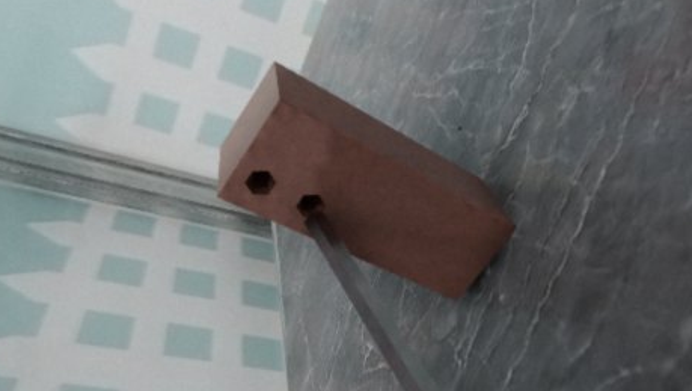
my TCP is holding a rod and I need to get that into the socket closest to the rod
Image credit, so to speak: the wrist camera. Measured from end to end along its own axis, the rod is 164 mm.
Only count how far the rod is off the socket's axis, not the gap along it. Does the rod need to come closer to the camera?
Yes.
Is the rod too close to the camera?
No.
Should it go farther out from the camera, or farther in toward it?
Farther in toward the camera, 2.3 mm.
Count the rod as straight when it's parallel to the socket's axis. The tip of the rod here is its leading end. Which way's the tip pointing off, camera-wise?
Toward the camera.
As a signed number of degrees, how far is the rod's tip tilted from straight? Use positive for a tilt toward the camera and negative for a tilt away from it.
+4°
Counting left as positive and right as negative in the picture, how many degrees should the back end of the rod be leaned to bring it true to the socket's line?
13°
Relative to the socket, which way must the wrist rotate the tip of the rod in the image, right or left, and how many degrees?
Right, 13 degrees
